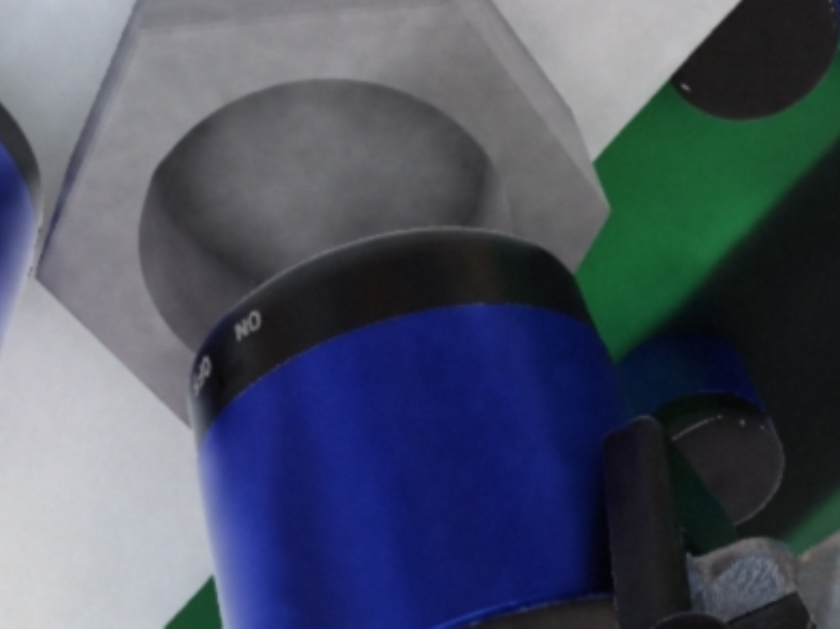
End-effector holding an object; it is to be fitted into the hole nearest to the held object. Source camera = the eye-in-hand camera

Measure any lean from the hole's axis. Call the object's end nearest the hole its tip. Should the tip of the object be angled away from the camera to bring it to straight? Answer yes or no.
yes
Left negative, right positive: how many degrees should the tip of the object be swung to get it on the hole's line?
10°
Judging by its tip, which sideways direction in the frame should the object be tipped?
Right
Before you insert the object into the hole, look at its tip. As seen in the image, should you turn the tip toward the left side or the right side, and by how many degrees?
The right side, 10 degrees
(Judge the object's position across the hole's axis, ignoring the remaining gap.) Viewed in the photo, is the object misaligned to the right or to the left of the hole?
Right
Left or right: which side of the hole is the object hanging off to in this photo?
right
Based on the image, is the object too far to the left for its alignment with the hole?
No
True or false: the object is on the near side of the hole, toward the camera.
True
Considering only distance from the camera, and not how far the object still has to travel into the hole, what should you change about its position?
Move it farther from the camera
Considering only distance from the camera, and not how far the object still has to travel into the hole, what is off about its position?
It is too close to the camera
